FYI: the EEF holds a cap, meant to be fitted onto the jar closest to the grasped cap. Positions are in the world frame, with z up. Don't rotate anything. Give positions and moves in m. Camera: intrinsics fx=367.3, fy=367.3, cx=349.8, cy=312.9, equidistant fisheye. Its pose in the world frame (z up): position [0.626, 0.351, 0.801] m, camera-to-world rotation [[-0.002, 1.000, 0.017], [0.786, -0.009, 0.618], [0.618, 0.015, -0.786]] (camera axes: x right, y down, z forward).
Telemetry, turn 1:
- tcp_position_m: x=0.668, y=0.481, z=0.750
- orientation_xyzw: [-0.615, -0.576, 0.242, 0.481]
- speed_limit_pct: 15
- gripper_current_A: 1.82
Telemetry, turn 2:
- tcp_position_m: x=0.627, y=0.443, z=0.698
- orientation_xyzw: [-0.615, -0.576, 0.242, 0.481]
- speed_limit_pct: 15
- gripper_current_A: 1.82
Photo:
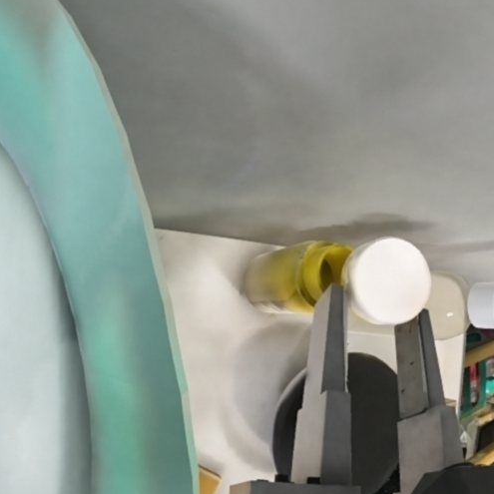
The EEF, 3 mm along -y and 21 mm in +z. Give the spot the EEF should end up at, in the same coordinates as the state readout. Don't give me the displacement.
x=0.627, y=0.440, z=0.719

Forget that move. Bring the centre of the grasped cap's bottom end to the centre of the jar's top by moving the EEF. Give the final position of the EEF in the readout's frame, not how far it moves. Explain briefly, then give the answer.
Now at x=0.627, y=0.443, z=0.698
Move by x=-0.005, y=-0.001, z=-0.022
x: 0.627 - 0.005 = 0.622
y: 0.443 - 0.001 = 0.442
z: 0.698 - 0.022 = 0.676
So: x=0.622, y=0.442, z=0.676

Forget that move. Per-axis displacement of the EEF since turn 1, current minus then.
x=-0.041, y=-0.038, z=-0.052

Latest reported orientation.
[-0.615, -0.576, 0.242, 0.481]
